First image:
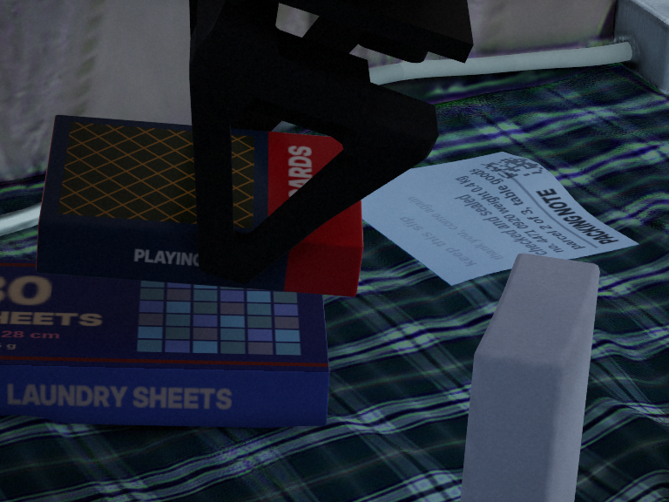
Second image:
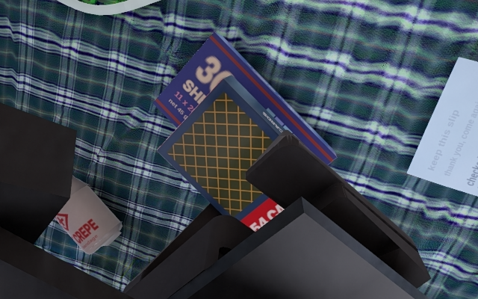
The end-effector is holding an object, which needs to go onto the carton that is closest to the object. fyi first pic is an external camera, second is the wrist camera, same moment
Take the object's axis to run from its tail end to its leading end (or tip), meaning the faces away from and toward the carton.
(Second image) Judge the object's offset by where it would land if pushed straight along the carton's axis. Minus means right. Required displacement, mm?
12.1 mm
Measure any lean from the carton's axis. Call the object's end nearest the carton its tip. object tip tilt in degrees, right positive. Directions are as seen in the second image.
2.8
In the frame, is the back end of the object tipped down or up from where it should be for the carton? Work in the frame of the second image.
down
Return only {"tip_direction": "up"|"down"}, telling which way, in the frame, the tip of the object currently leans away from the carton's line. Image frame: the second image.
{"tip_direction": "up"}
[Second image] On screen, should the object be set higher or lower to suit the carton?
higher
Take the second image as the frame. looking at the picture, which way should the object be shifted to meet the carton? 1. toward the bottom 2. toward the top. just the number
2
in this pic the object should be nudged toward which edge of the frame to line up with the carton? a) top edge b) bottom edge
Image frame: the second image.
a
